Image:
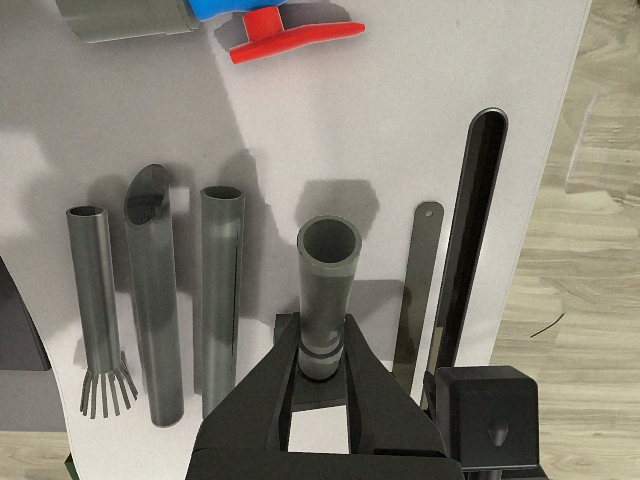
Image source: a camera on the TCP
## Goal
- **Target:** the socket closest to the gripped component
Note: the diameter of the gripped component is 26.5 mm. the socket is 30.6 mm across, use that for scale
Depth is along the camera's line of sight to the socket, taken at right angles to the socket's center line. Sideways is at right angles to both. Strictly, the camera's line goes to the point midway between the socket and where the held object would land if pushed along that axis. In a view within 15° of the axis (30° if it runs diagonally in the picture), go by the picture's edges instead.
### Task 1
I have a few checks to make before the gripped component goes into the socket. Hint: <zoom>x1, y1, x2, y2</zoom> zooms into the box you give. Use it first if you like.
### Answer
<zoom>240, 270, 380, 410</zoom>
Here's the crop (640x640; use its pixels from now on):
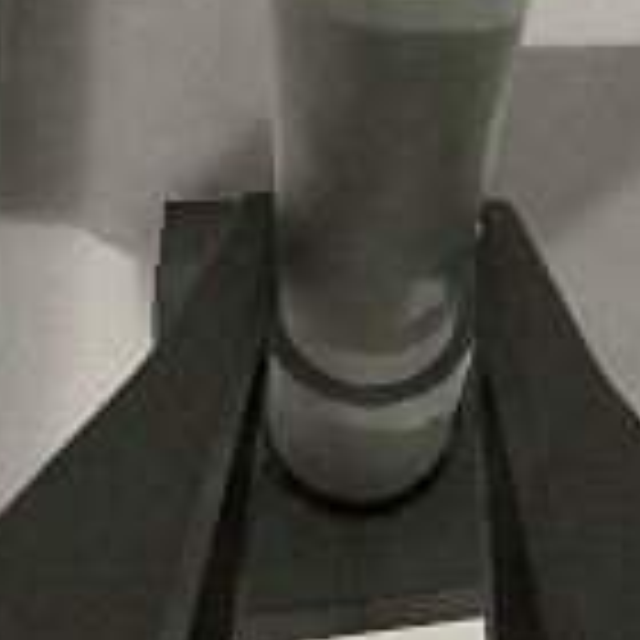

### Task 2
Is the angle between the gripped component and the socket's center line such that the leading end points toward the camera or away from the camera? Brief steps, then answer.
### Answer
Leading end at (359, 403)
50 mm back along its center line: (370, 287)
If it were straight, that would be at (414, 265)
The difference has a component of 36.7 px toward the camera
At about 8.03 px/mm, that's 36.7 / 8.03 = 4.6 mm
Its tail end leans asin(4.6 / 50) = 5° that way, so its leading end points away from the camera
Final answer: Away

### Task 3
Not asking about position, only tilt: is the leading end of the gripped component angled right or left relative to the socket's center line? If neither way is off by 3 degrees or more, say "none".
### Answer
Right

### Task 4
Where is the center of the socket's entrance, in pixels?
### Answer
(355, 406)

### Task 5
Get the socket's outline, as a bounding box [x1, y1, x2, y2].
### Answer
[249, 304, 460, 518]

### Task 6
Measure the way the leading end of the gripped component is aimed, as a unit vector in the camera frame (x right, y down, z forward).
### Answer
[-0.03, 0.55, 0.83]

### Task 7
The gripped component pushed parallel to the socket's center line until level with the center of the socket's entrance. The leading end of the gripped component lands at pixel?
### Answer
(357, 408)

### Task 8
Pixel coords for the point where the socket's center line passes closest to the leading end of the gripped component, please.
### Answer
(358, 400)
